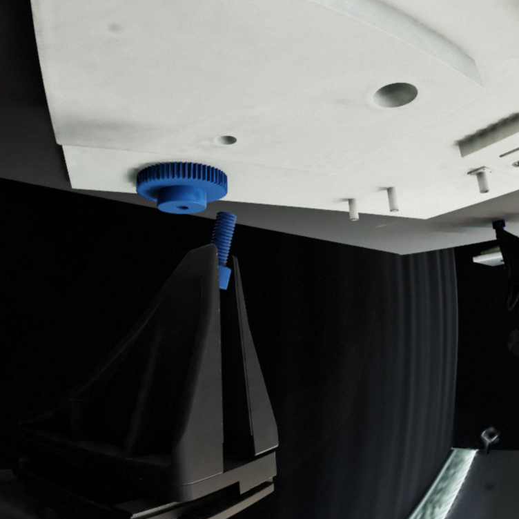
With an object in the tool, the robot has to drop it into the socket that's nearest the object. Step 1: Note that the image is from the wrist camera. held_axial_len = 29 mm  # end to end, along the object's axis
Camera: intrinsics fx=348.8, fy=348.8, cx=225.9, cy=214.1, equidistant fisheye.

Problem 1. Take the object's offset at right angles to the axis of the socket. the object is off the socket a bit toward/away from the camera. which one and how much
toward, 4.9 mm
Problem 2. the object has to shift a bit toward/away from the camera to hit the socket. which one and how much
away, 4.9 mm
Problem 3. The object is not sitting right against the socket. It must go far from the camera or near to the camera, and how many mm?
Far from the camera, by 4.9 mm.
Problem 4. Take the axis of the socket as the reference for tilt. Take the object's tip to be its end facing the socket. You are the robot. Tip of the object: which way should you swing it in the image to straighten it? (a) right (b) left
b
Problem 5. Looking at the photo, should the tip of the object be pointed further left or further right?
It should be pointed further left.
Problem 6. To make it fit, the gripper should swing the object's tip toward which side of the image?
Left
